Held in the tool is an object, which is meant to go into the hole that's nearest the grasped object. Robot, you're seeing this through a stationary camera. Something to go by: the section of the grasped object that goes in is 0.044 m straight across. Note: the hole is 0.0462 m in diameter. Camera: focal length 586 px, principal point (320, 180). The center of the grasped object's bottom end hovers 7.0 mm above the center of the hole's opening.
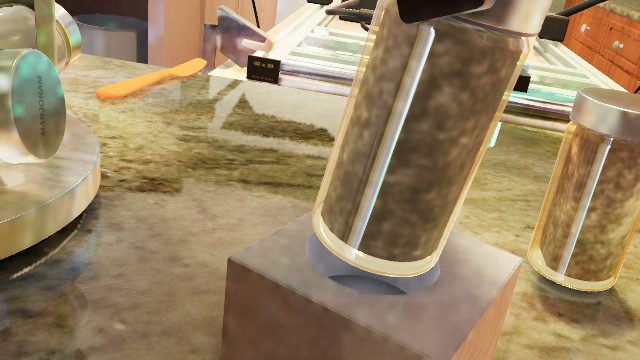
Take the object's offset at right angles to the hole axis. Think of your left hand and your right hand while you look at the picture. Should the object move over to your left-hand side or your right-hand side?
It should move over to the right-hand side.
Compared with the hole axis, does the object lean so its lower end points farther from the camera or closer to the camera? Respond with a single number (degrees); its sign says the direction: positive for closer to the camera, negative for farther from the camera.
-2
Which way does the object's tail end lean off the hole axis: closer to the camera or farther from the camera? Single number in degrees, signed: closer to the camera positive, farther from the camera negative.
+2
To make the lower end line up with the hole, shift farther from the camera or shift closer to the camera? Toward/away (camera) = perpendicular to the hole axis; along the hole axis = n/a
farther
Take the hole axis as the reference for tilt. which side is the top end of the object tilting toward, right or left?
right
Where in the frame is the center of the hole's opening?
(372, 255)
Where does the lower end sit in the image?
(373, 239)
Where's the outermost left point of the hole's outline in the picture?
(306, 241)
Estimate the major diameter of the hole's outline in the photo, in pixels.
136 px
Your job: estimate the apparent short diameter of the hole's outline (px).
68 px
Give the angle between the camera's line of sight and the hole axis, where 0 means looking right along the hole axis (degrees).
60°
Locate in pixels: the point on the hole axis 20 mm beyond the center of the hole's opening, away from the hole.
(382, 202)
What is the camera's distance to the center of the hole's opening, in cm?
20.3 cm
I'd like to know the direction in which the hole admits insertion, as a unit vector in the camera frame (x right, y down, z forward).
[-0.13, 0.91, 0.40]
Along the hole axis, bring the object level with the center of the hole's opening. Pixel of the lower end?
(369, 257)
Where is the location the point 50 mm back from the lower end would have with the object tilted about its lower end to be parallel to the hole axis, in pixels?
(400, 95)
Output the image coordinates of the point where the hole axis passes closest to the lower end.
(376, 237)
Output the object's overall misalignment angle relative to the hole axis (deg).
9°
